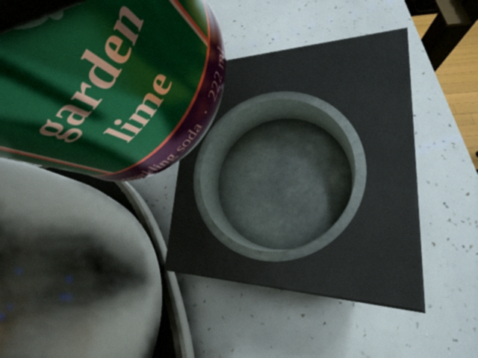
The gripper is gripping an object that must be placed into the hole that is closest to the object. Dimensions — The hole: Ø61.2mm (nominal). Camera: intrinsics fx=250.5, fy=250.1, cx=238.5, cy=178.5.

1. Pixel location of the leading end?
(151, 93)
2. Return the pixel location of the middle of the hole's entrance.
(269, 170)
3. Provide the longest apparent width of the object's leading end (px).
167
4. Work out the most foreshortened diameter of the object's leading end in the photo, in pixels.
124
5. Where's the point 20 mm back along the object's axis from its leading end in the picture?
(94, 56)
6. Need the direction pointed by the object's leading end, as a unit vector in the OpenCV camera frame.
[0.36, 0.14, 0.92]
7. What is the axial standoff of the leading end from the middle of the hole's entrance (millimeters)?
36.6
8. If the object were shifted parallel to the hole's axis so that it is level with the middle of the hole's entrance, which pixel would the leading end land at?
(205, 137)
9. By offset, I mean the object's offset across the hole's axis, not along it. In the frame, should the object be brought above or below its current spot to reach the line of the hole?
Below
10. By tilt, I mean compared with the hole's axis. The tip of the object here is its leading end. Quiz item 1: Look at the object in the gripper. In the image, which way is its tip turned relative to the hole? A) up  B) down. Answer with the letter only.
A
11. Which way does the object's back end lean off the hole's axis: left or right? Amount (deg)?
1° left
